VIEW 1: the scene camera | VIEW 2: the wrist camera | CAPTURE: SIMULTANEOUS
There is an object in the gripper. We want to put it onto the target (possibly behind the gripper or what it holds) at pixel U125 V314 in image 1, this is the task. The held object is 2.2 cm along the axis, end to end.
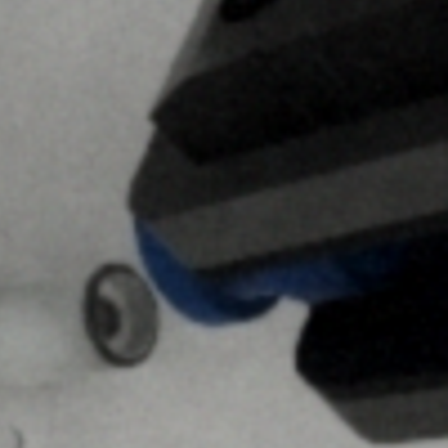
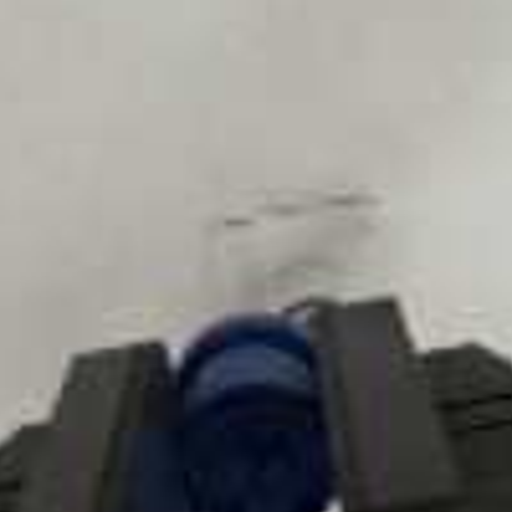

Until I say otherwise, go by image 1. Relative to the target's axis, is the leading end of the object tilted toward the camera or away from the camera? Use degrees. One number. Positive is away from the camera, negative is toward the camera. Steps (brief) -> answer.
If it were straight, the object would be seen about 49° from end-on
It's seen about 48° from end-on
Its back end leans 49 - 48 = 1° toward the camera, so its leading end points away from the camera
Final answer: 1
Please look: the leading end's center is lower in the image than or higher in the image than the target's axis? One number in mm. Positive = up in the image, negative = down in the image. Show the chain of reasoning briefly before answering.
Leading end at x=199, y=231, target at x=125, y=314
Gap along the axis ≈ 12.2 mm
Pushed straight on, it lands at x=83, y=256
Its miss has a component of 65.3 px up in the image
Scale that way ≈ 12.74 px/mm
Offset = 65.3 / 12.74 = 5.1 mm
Final answer: 5.1
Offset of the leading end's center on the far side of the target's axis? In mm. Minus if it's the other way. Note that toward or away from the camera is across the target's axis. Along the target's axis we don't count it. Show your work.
Image 1: leading end at x=199, y=231, target at x=125, y=314
Image 2: leading end at x=256, y=390, target at x=317, y=341
Let g be the gap along the axis, d the offset away from image 1's camera, and s the offset downward in image 1
s ≈ -5.1 mm
In image 1 it looks 6.6 mm out along the axis: 0.73 g + 0.68 d + 0.01 s = 6.6
In image 2 it looks 3.0 mm out along the axis: 0.34 g - 0.67 d + 0.66 s = 3.0
Solving: g = 12.2 mm, d = -3.3 mm
Final answer: -3.3
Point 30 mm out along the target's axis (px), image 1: x=438, y=256
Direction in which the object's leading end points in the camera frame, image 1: [-0.63, 0.22, 0.75]
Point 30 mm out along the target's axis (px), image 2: x=345, y=475
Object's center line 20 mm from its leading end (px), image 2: x=256, y=494
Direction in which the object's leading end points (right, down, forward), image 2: [-0.03, -0.46, 0.89]
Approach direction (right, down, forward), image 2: [-0.06, -0.45, 0.89]
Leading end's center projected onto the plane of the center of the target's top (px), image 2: x=252, y=342
